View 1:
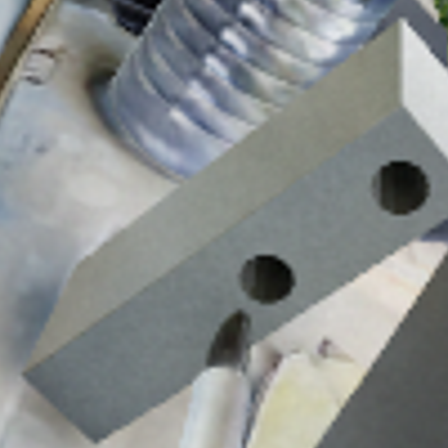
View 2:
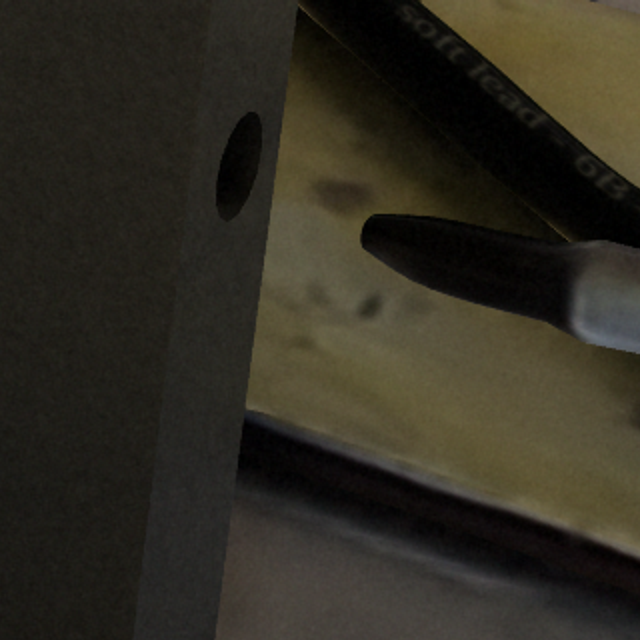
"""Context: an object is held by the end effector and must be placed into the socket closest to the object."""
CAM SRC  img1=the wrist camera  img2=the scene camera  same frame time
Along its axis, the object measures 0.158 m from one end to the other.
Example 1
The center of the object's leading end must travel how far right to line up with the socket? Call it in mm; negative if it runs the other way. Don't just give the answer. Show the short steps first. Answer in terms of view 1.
Leading end at (240, 317), socket at (266, 279)
Gap along the axis ≈ 14.8 mm
Pushed straight in, it lands at (250, 275)
Its miss has a component of 16.3 px left
Scale that way ≈ 5.1 px/mm
Offset = 16.3 / 5.1 = 3.2 mm
Answer: 3.2
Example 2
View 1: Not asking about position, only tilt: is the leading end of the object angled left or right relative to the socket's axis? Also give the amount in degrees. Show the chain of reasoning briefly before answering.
Leading end at (240, 317)
30 mm back along its center line: (214, 416)
If it were straight, that would be at (215, 418)
The difference has a component of 1.4 px left
At about 6.13 px/mm, that's 1.4 / 6.13 = 0.2 mm
Its rear end leans asin(0.2 / 30) = 0° that way
Answer: 0 degrees
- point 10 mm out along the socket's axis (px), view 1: (260, 307)
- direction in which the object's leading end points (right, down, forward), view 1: [0.18, -0.44, 0.88]
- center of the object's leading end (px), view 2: (365, 231)
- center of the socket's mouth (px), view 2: (239, 167)
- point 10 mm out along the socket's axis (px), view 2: (332, 192)
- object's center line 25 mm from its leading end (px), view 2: (605, 297)
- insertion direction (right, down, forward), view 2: [-0.92, -0.26, 0.29]
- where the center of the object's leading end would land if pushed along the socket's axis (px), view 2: (226, 193)
